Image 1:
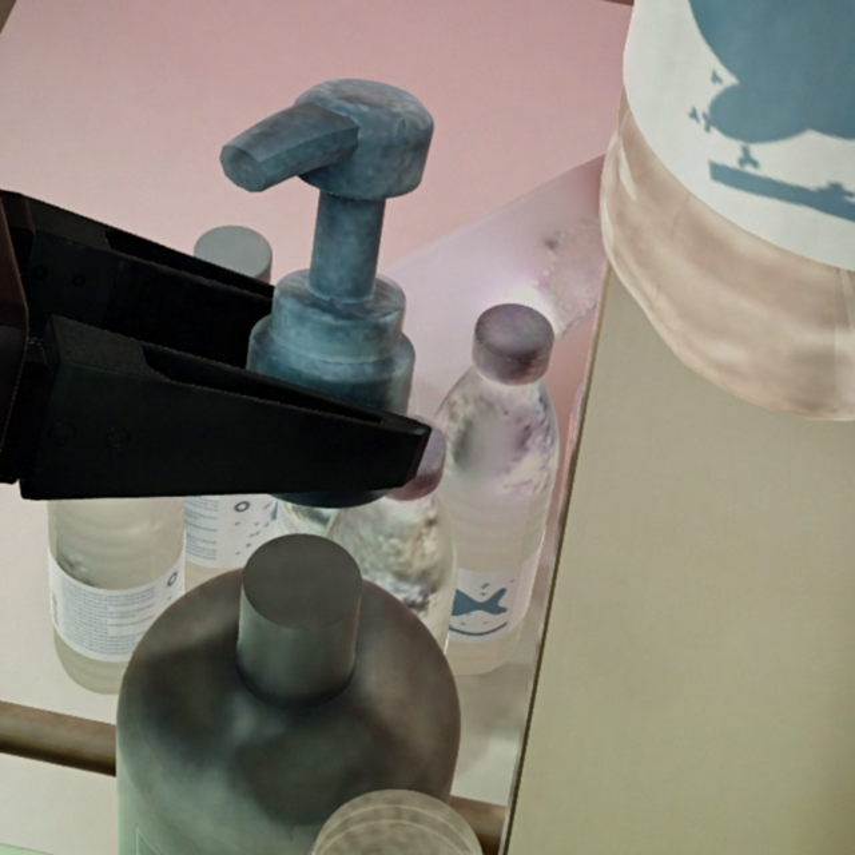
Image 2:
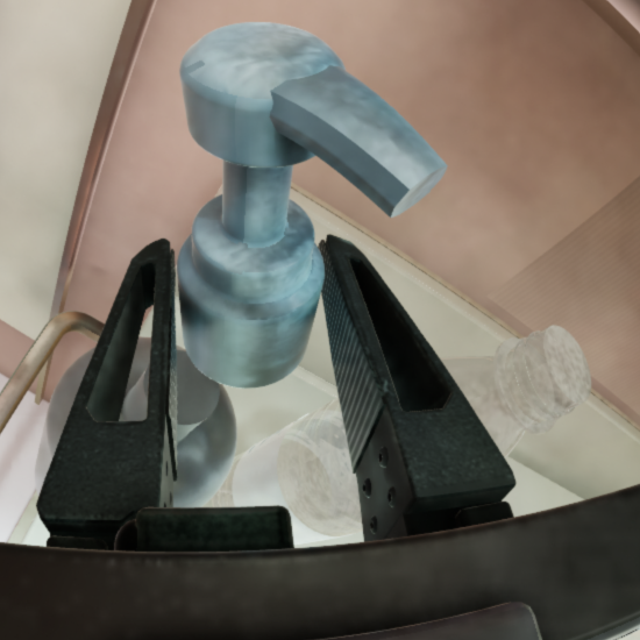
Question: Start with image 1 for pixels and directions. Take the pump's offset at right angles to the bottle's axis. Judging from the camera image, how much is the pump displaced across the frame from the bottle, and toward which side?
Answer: 1 mm toward the right
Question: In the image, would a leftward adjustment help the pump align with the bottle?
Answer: Yes
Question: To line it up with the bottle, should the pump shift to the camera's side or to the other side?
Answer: the other side
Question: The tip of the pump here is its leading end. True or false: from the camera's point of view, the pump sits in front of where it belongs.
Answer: True
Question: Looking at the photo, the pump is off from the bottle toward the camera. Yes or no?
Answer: Yes
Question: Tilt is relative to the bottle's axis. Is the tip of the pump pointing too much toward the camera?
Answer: Yes
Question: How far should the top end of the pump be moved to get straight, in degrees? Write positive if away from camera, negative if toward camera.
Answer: -21.9°
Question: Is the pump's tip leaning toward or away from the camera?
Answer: It's leaning toward the camera.
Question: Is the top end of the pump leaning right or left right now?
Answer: Right
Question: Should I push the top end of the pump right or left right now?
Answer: Left
